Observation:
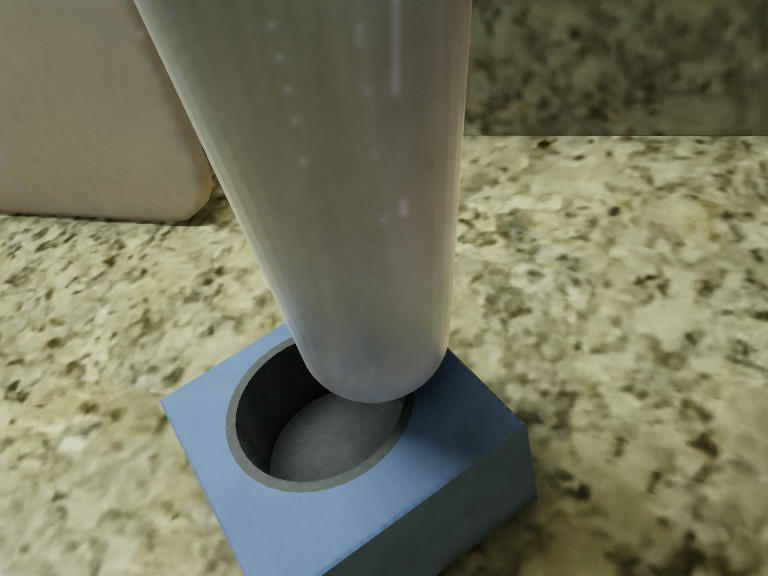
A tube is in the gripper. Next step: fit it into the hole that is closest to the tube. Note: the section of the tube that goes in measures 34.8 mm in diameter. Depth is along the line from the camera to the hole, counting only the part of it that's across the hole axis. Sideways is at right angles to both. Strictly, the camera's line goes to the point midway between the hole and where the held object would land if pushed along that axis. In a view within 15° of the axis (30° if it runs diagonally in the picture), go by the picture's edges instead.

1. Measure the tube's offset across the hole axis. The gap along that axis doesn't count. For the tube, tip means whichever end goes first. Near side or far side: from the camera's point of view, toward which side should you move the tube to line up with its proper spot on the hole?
Near side
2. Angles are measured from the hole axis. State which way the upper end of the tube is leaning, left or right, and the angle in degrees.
Right, 2 degrees
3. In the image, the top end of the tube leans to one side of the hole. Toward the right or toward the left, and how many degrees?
Toward the right, 2°
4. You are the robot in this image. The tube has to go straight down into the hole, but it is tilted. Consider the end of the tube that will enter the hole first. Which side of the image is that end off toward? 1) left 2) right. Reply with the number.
1
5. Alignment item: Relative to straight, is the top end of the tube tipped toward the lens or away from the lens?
The top end is tipped 19° toward the lens.
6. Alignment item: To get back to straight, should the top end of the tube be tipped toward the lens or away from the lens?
The top end should be tipped 19° away from the lens.
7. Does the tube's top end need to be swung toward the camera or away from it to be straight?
The top end needs to be swung away from the camera.
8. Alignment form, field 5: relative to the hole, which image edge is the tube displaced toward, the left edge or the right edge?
Right edge
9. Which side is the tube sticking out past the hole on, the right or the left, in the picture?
right
